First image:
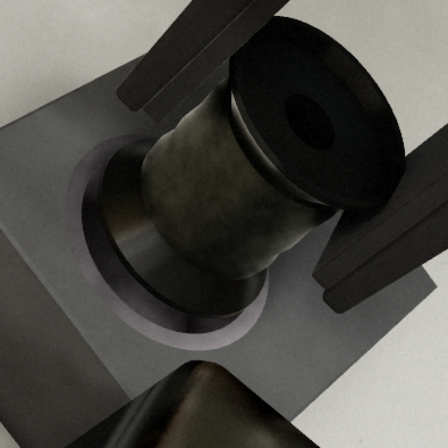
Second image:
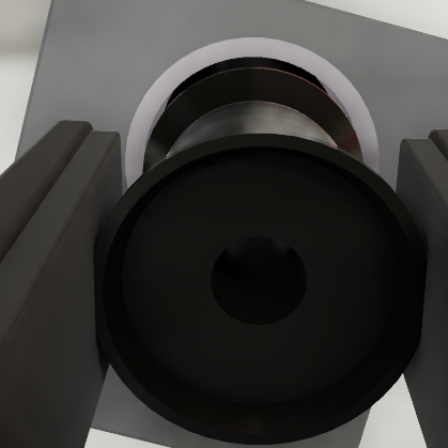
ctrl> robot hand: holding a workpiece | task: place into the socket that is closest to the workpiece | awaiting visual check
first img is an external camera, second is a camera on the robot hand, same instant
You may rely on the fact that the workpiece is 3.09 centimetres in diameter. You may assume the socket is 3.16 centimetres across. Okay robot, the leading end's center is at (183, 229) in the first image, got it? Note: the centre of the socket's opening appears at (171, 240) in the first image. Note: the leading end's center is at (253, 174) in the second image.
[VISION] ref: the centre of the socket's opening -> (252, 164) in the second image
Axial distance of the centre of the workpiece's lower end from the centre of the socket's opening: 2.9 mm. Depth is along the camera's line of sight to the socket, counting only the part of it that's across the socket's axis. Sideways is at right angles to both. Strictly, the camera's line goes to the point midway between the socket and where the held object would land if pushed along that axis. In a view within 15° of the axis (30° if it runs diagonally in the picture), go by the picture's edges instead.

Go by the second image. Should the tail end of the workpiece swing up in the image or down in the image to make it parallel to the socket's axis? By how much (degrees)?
5° up
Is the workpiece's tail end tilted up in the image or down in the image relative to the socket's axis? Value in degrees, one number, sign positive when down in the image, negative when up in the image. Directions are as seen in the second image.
5
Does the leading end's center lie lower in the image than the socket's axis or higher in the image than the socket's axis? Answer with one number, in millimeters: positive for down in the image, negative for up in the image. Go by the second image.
0.8
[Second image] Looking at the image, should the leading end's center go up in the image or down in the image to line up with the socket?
up
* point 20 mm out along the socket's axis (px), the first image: (244, 180)
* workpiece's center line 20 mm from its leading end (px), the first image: (262, 162)
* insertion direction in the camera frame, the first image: [-0.61, 0.38, 0.70]
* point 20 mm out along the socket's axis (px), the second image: (256, 205)
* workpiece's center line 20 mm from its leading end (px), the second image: (256, 233)
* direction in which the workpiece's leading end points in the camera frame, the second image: [0.00, -0.21, 0.98]
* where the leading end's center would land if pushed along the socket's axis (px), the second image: (252, 169)
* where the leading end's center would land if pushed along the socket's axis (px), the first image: (173, 237)
